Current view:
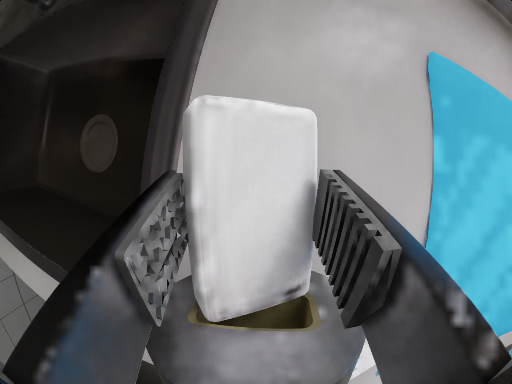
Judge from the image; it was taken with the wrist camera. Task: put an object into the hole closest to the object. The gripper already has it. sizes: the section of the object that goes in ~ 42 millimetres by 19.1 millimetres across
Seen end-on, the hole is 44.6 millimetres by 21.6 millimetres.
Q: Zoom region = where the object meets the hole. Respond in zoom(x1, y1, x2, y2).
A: zoom(90, 70, 400, 380)
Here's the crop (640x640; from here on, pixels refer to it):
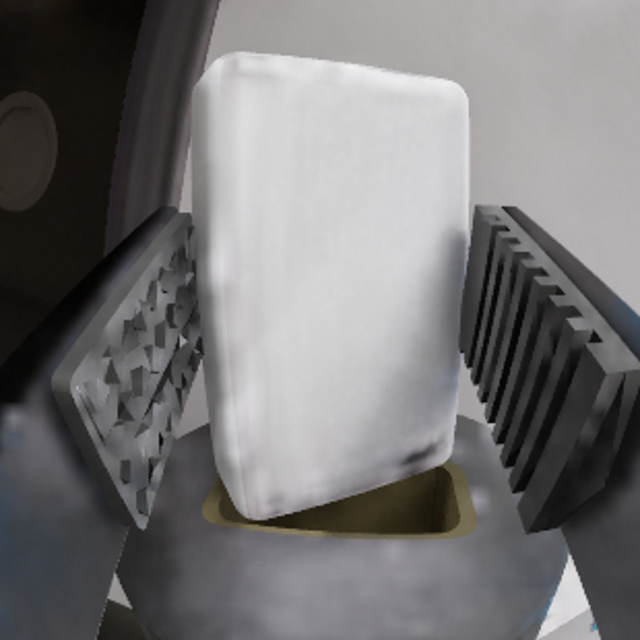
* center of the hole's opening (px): [339, 494]
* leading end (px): [338, 475]
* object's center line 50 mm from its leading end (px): [337, 197]
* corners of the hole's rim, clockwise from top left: [243, 456], [449, 464], [463, 532], [210, 518]
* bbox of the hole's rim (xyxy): [210, 456, 463, 532]
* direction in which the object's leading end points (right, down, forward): [0.00, 0.99, 0.15]
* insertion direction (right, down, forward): [0.02, 0.99, 0.15]
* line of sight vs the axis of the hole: 50.9°
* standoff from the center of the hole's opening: 5.3 mm
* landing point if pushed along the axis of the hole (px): [339, 496]
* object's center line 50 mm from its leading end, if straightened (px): [331, 197]
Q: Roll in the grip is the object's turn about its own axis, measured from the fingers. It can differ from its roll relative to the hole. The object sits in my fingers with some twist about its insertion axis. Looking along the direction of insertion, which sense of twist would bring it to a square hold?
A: Clockwise
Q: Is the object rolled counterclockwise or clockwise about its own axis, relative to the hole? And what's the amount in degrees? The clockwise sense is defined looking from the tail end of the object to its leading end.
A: counterclockwise, 32.6°
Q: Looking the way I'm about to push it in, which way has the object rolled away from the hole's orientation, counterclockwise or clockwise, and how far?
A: Counterclockwise, 32.6°.
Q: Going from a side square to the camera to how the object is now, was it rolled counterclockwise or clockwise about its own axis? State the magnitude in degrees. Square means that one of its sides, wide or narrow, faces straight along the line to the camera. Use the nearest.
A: counterclockwise, 26.5°
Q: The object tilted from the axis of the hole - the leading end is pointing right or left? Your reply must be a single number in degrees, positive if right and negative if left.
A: -0.9
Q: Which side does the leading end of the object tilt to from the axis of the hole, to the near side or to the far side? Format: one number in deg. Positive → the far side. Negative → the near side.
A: +0.5
